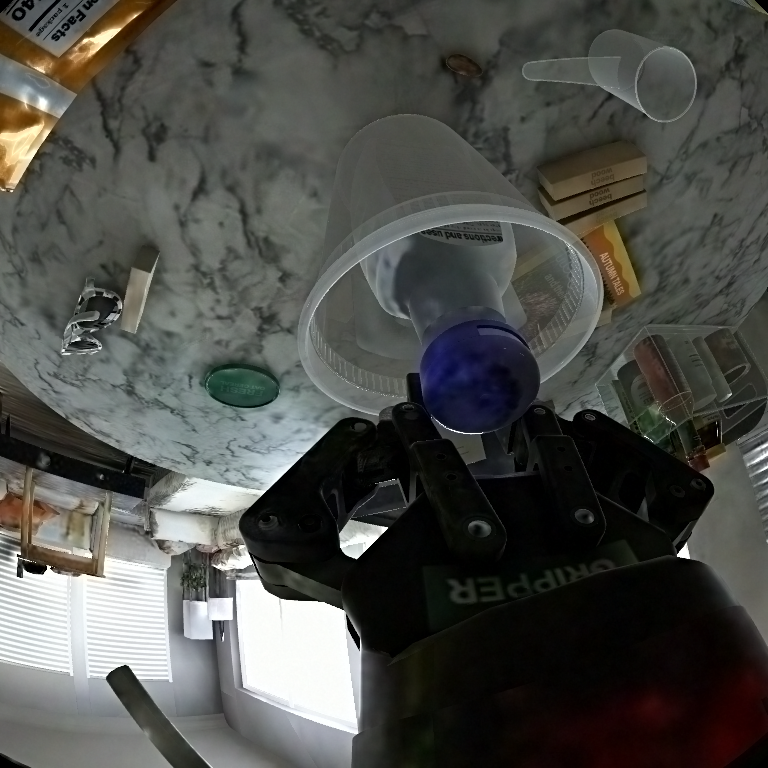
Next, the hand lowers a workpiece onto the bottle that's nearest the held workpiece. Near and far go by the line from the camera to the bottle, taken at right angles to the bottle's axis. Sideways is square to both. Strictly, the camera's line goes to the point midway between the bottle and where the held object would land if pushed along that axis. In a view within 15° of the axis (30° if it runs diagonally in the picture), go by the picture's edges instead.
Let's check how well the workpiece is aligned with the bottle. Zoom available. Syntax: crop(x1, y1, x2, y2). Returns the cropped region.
crop(400, 250, 580, 430)
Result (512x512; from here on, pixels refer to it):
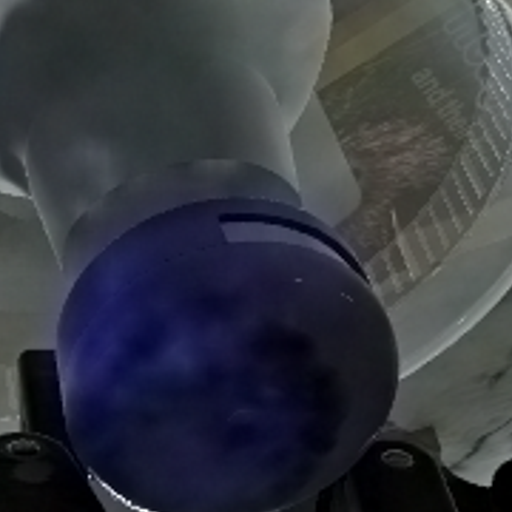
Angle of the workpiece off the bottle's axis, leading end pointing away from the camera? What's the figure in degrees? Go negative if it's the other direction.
19
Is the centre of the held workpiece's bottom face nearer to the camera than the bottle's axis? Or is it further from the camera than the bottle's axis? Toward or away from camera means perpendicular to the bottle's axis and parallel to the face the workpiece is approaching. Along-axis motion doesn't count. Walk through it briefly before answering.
Leading end at (215, 335), bottle at (184, 245)
Gap along the axis ≈ 8.0 mm
Pushed straight on, it lands at (200, 283)
Its miss has a component of 41.2 px further from the camera
Scale that way ≈ 4.6 px/mm
Offset = 41.2 / 4.6 = 9.0 mm
Answer: further
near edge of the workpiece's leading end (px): (175, 204)
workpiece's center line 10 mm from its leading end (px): (233, 388)
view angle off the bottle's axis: 54°
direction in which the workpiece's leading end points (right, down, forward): [-0.01, -0.65, 0.76]
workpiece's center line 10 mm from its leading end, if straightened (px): (235, 405)
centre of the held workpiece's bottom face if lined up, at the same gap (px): (200, 299)
